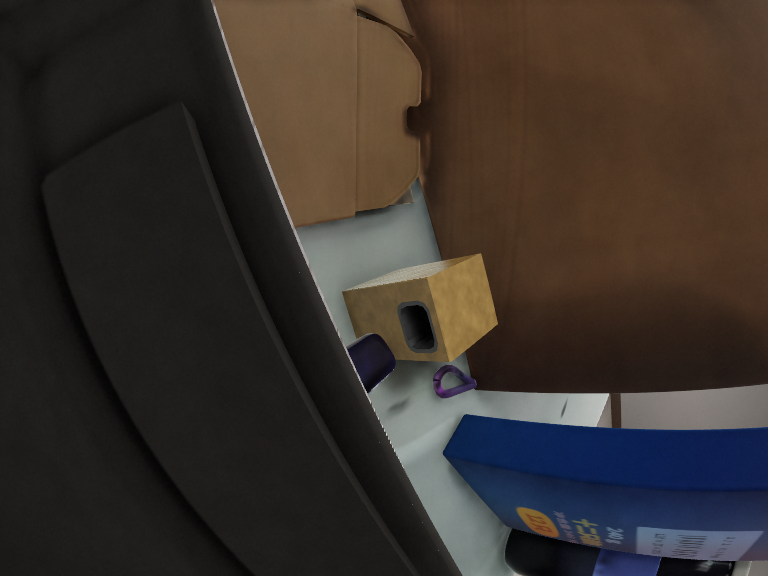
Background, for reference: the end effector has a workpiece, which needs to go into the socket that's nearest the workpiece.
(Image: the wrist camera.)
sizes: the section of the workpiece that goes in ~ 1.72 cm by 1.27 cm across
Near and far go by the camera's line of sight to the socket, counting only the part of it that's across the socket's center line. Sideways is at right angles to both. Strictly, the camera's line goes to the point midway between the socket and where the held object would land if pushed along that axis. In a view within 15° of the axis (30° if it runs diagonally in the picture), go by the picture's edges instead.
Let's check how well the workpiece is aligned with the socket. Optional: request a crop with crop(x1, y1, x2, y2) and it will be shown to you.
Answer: crop(350, 260, 480, 390)
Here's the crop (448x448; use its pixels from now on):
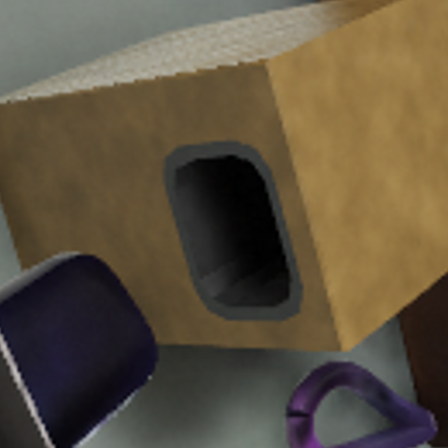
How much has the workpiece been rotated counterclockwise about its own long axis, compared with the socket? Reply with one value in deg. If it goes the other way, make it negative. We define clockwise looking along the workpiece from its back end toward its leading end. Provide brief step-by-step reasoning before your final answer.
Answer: Across its leading end, its midline runs from [71, 257] to [140, 359]
Matched to the socket, that would run from [84, 254] to [127, 361]
So it's rolled about 18° counterclockwise
Final answer: 18
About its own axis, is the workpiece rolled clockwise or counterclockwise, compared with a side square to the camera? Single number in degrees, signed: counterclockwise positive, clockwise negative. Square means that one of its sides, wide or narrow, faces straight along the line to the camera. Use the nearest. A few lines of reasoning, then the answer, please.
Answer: Across its leading end, its midline runs from [71, 257] to [140, 359]
Square to the camera, that would run from [66, 261] to [146, 355]
So it's rolled about 9° clockwise
Final answer: -9
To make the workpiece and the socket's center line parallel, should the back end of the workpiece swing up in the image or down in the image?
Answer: Up
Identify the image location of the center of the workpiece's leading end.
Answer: [106, 309]
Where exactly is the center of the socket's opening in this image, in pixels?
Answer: [231, 233]
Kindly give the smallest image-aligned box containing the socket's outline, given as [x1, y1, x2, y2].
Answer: [174, 155, 291, 307]
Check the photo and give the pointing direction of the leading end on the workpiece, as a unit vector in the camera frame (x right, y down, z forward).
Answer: [0.57, -0.36, 0.74]
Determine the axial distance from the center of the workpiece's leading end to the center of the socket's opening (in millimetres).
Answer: 21.7 mm
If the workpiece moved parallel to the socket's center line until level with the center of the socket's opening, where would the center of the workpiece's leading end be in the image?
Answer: [233, 234]
